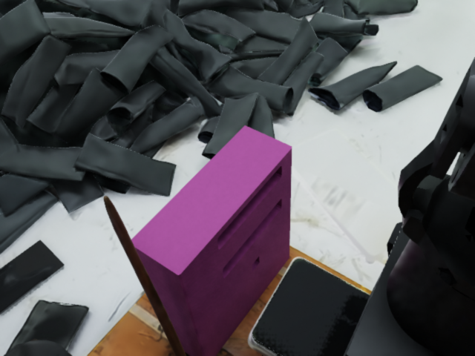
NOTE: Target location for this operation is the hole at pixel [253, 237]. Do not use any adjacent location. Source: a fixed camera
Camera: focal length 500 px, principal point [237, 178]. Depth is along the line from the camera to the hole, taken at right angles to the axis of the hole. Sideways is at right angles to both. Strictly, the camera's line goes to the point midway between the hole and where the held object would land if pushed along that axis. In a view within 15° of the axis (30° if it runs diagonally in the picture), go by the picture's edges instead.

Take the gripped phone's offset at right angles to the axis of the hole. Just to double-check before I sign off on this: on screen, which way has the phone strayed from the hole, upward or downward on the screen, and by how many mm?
Downward, 31.1 mm
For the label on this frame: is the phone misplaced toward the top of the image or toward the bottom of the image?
Bottom
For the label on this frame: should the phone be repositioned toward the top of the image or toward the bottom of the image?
Top
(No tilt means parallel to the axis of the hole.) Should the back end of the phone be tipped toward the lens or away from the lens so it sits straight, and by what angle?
Toward the lens, 12°
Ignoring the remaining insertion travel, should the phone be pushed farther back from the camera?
Yes.
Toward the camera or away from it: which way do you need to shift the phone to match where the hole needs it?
Away
